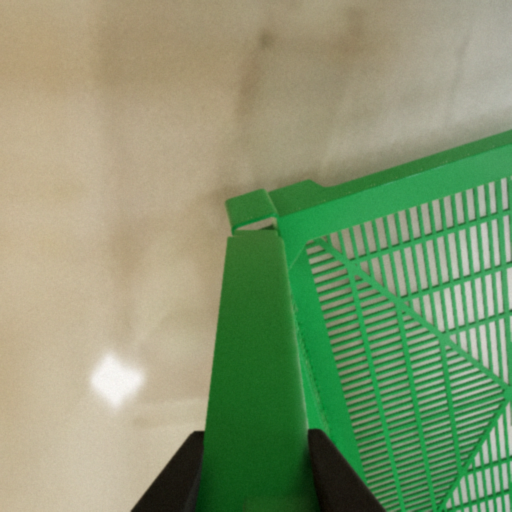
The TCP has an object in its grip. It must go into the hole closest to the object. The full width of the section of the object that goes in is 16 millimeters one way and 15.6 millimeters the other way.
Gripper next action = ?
Swing the object's rear end 7 degrees to the right and 8 degrees further from the camera, pivoting on its leading end. Roll it 15 degrees anticlockwise, as seen from its rear end. Move the object 3 mm to the right and 3 mm further from the camera. Then guide it straight in.
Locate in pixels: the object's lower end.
x=256, y=250
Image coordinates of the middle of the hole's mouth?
x=260, y=240
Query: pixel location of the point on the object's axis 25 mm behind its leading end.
x=256, y=279
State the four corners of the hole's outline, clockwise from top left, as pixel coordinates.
x=234, y=229, x=275, y=215, x=285, y=252, x=246, y=264
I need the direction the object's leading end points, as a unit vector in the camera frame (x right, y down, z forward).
[0.00, -0.38, 0.92]
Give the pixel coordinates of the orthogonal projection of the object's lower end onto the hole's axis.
x=265, y=254
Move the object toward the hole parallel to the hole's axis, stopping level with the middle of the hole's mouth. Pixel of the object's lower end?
x=251, y=236
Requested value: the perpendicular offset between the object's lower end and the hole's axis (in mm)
4
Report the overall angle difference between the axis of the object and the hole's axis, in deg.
10
